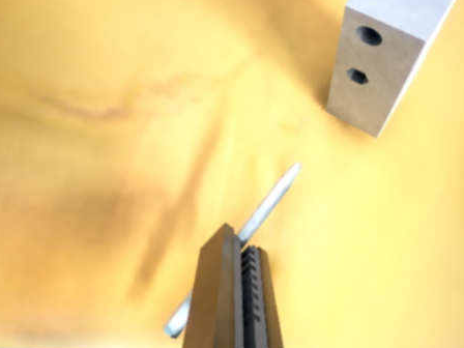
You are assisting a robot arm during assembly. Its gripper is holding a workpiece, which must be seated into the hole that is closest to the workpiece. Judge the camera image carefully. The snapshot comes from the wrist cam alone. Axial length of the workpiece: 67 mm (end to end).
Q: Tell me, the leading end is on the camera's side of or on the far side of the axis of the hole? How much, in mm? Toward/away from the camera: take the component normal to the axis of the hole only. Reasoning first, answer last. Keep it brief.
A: Leading end at (298, 164), hole at (357, 76)
Gap along the axis ≈ 32.7 mm
Pushed straight in, it lands at (349, 84)
Its miss has a component of 10.5 px away from the camera
Scale that way ≈ 1.43 px/mm
Offset = 10.5 / 1.43 = 7.3 mm
=> far side, 7.3 mm
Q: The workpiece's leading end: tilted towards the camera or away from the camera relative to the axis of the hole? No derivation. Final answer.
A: towards
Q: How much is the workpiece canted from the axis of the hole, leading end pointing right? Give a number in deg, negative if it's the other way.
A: +5
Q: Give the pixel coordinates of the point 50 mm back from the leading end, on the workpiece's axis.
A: (202, 289)
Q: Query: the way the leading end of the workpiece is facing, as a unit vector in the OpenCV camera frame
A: [0.61, -0.79, 0.02]
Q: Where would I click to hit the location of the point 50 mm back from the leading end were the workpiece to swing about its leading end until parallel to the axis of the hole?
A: (211, 302)
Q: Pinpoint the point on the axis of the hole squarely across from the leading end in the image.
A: (304, 160)
